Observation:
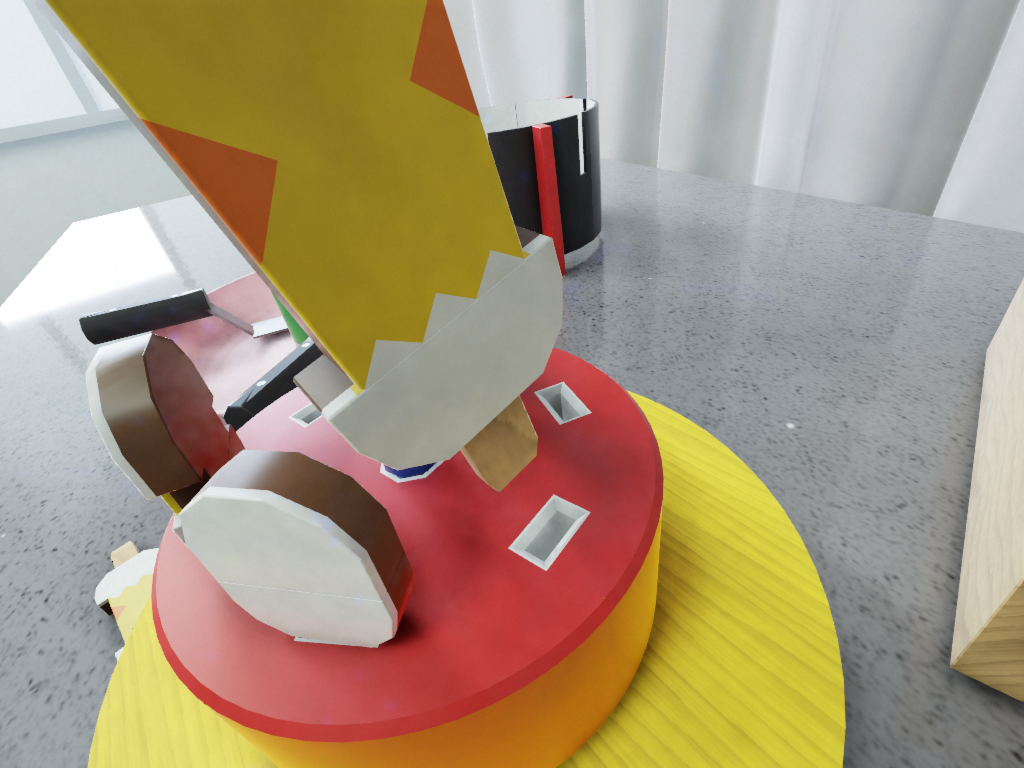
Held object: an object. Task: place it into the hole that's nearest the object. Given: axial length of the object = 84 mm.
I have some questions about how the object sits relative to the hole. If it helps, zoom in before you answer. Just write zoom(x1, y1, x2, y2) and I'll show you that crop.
zoom(220, 130, 850, 760)
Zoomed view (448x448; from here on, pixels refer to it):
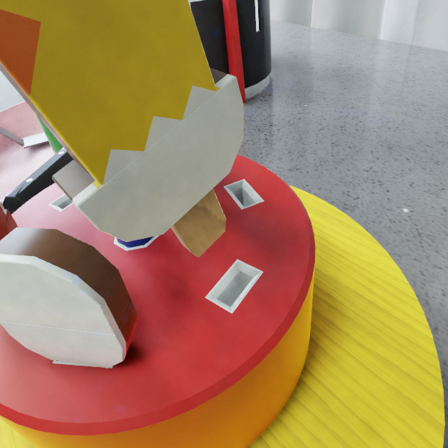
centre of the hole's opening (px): (234, 284)
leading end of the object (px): (210, 242)
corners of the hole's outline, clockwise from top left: (238, 263), (257, 272), (230, 307), (211, 296)
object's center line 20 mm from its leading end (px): (173, 175)
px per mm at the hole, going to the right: 4.1
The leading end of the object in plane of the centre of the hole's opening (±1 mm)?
no
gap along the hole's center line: 0.023 m
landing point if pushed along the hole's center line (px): (223, 313)
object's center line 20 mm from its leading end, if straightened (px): (193, 153)
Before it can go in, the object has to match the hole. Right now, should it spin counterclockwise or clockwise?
counterclockwise
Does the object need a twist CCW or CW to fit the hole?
It needs a 12° twist CCW.
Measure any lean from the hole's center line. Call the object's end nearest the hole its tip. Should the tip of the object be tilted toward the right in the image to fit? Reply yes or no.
no
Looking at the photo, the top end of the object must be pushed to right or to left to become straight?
right
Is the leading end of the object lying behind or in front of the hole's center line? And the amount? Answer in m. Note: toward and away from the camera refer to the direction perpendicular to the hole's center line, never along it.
0.007 m in front
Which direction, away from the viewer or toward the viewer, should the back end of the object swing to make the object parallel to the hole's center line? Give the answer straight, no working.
away
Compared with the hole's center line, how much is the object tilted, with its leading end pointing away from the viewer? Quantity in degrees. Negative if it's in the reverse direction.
12
